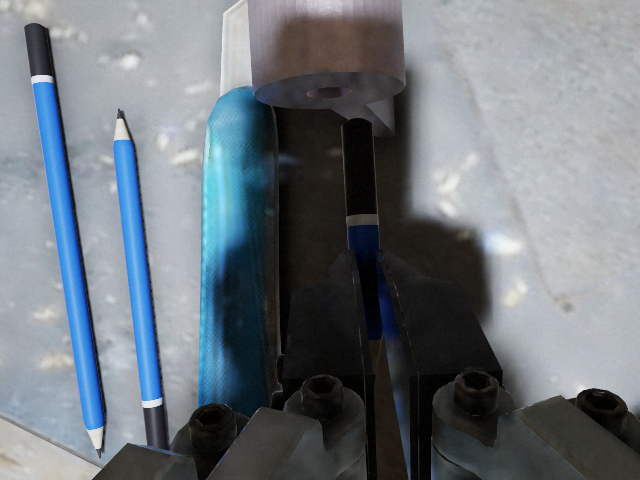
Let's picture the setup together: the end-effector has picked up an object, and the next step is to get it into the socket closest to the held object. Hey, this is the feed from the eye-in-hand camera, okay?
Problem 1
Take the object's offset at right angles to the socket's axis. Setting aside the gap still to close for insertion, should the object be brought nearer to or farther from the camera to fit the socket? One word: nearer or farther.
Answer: nearer
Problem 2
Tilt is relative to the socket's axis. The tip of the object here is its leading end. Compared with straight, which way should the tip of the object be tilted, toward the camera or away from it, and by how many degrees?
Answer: Toward the camera, 5.9°
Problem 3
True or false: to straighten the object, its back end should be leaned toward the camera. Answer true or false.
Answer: false
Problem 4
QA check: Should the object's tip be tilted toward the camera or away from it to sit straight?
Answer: The tip should be tilted 5.9° toward the camera.
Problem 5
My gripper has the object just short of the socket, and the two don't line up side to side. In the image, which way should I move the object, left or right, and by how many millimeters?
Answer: Left, 6 mm
